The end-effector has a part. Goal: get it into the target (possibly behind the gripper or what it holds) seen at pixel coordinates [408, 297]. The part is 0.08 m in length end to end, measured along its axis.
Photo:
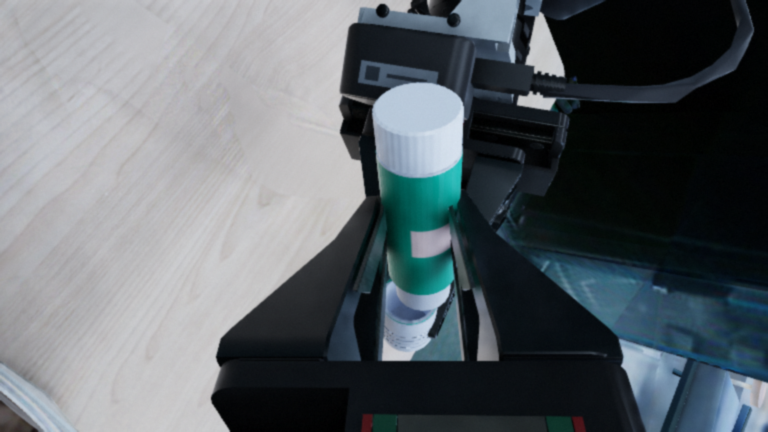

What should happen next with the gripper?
Swing the part's rear end 4.4° right and 5.5° towards the camera, pivoting on its leading end. Move the part 5.2 mm left and 9.3 mm away from the camera. Then guide it straight in.
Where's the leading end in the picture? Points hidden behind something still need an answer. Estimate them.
(422, 287)
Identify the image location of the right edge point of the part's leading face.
(450, 289)
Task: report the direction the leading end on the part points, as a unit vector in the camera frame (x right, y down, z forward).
[0.07, 0.69, 0.72]
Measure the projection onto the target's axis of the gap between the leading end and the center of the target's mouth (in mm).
25.7
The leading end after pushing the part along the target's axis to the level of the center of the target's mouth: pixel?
(419, 318)
